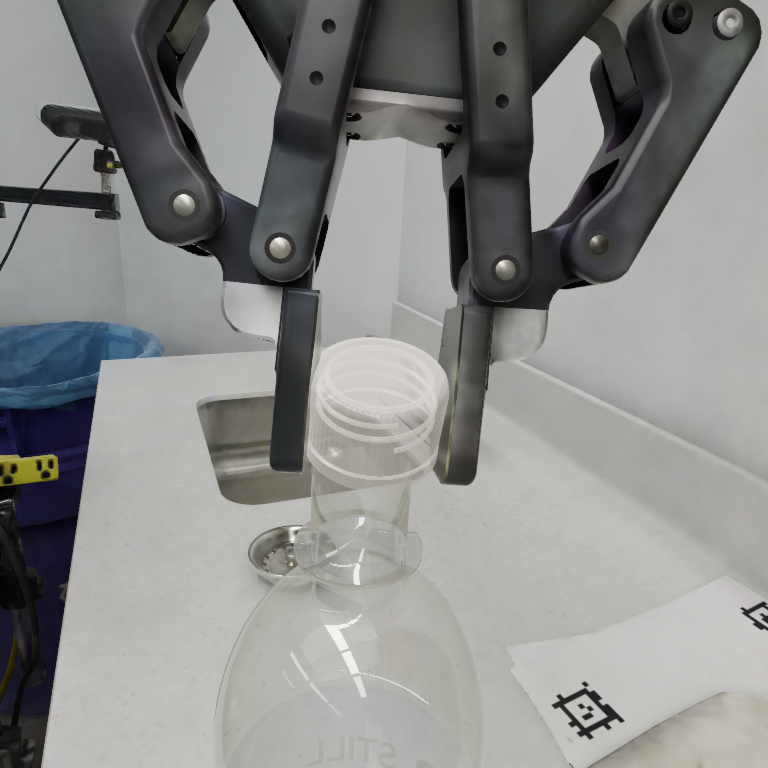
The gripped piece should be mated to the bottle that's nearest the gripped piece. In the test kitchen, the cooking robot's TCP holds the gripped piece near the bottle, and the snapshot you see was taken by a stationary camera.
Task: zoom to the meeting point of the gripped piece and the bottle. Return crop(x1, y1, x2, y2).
crop(190, 290, 510, 610)
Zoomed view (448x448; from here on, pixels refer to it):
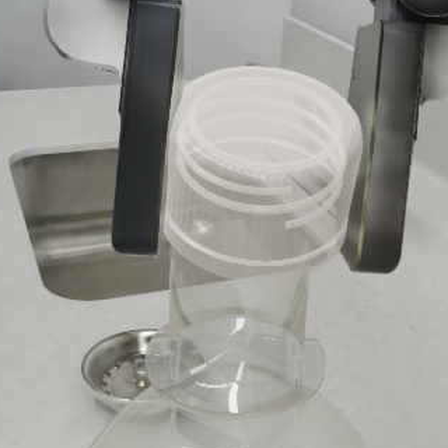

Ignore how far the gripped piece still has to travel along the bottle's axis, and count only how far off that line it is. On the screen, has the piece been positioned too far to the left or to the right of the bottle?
It has been positioned too far to the right.

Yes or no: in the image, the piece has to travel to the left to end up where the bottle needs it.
Yes

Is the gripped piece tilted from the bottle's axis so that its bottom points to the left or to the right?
left
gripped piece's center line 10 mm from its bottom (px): (260, 165)
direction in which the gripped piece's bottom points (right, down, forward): [-0.11, 0.80, 0.59]
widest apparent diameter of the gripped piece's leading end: 189 px
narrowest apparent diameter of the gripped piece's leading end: 127 px

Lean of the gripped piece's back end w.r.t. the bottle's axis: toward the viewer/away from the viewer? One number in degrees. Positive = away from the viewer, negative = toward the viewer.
-17

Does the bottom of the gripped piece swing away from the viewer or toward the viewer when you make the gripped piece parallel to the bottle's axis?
toward

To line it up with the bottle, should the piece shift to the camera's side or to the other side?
the camera's side

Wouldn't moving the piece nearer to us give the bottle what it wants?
Yes
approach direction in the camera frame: [-0.05, 0.95, 0.32]
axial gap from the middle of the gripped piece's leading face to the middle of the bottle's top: 25 mm
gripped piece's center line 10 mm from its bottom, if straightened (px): (256, 155)
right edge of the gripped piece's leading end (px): (347, 220)
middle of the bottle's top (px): (236, 347)
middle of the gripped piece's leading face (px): (254, 212)
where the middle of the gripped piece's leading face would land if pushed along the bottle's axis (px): (247, 345)
